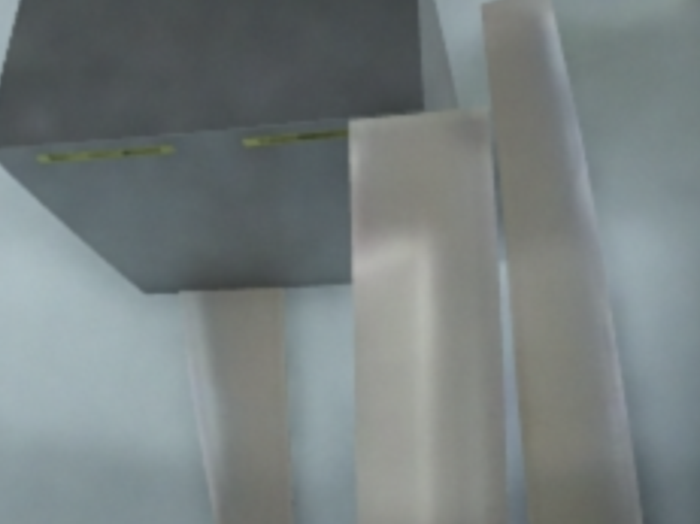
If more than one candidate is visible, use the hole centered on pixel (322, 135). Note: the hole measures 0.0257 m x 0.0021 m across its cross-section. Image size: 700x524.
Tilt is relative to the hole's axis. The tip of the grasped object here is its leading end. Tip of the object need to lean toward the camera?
No
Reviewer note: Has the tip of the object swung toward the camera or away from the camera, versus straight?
The tip has swung 6.5° toward the camera.
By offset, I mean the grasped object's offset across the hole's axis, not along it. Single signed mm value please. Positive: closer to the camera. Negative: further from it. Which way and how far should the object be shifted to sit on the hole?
-13
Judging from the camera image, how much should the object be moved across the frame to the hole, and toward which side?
18 mm toward the left
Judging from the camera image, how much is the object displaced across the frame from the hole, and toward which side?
18 mm toward the right
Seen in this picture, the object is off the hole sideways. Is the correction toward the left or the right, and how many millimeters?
Toward the left, 18 mm
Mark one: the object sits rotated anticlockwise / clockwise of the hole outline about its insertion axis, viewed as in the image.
clockwise
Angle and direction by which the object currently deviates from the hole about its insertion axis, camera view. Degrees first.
5.4° clockwise
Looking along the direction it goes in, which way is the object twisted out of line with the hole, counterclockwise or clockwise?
It's twisted 5.4° clockwise out of line.
